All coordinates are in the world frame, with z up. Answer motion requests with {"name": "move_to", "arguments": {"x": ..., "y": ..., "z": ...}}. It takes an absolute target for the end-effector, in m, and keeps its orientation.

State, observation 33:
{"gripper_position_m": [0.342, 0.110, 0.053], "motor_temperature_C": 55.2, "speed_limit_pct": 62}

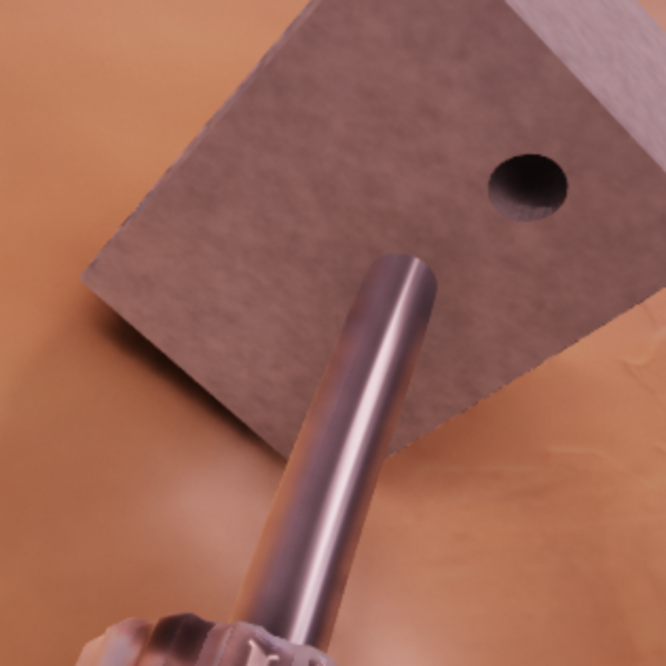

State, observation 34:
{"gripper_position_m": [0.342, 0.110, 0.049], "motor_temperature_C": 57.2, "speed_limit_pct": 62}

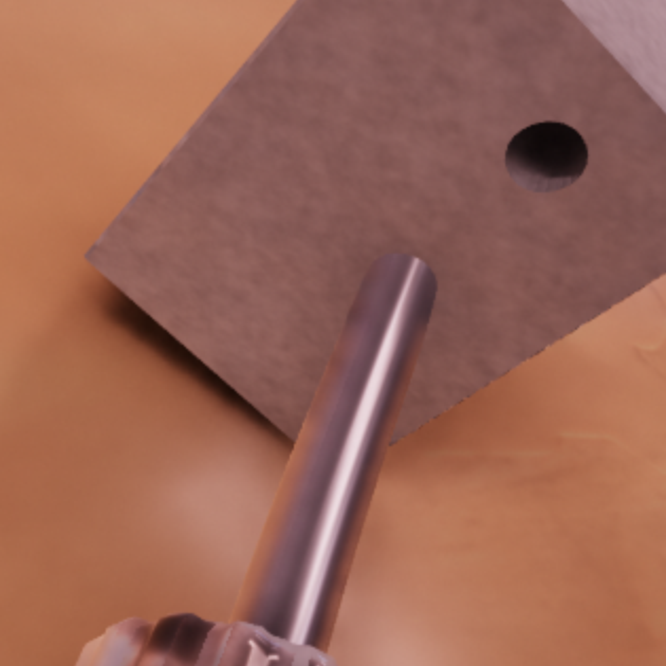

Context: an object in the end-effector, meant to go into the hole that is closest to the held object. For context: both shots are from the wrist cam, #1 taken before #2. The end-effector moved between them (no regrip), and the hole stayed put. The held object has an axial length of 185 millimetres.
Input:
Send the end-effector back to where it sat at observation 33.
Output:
{"name": "move_to", "arguments": {"x": 0.342, "y": 0.110, "z": 0.053}}
